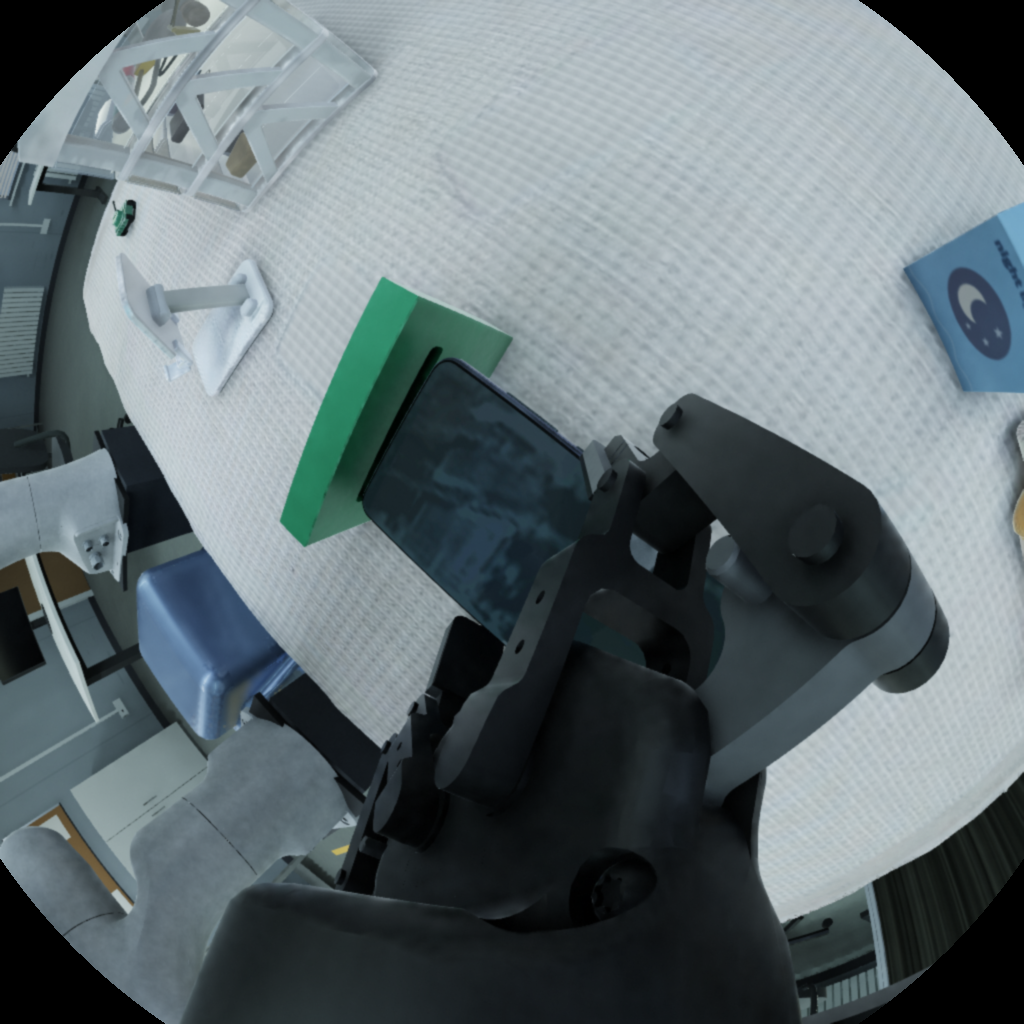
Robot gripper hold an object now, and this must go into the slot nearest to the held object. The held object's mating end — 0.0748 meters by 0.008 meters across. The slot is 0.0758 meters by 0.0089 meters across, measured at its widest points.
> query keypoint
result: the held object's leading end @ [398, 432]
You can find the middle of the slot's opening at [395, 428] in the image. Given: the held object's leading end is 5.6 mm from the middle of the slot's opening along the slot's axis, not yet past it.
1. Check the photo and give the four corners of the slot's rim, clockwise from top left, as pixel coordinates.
[433, 345], [444, 348], [366, 499], [354, 503]
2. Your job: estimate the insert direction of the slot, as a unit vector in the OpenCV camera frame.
[-0.79, -0.60, 0.14]
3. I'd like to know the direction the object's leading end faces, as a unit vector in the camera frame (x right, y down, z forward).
[-0.75, -0.64, 0.18]
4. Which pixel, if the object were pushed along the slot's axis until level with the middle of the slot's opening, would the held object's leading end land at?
[388, 424]
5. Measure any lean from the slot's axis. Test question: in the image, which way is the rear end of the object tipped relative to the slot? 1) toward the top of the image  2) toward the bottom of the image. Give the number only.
2
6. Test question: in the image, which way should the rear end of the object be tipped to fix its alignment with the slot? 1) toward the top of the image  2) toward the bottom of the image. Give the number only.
1
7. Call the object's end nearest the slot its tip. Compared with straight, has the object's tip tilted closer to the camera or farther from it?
Farther from the camera.
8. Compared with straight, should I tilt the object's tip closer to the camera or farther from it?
Closer to the camera.
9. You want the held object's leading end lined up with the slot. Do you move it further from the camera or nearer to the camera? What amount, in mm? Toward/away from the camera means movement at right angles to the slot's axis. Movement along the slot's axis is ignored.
further, 7.0 mm
